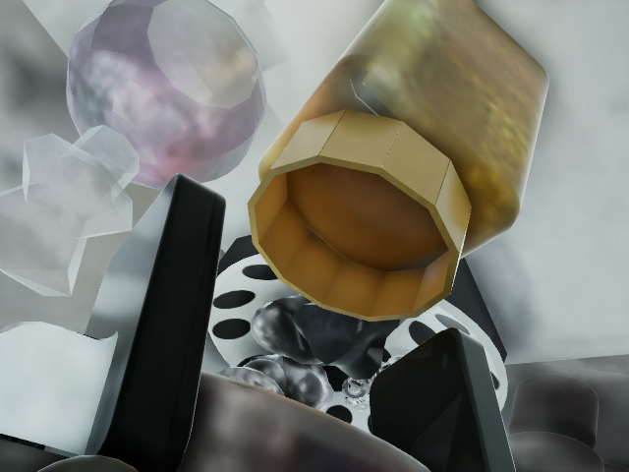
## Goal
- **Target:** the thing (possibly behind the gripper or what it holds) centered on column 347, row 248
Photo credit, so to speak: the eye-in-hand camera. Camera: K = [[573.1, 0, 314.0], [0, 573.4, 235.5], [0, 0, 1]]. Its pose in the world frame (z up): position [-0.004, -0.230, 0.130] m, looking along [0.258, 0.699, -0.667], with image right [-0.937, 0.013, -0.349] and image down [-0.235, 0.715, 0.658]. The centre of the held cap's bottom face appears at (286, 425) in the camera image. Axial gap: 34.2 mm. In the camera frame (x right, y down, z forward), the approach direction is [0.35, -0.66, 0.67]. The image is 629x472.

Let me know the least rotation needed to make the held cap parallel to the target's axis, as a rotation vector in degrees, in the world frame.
[16, 0, 0]
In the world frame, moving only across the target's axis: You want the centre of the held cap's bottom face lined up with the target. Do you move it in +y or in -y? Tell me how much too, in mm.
-y, 1 mm
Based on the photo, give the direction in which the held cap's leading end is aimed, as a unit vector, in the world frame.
[0.01, -0.28, -0.96]
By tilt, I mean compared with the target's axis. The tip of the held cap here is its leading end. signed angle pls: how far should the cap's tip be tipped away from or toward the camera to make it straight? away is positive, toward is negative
+16°
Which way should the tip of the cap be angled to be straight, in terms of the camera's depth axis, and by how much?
Away from the camera, 16°
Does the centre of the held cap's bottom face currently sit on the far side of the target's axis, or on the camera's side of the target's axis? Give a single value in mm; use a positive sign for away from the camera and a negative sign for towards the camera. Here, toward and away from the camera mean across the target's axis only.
0
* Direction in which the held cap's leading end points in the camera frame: [0.32, -0.84, 0.44]
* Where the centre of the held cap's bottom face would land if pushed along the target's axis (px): (360, 254)
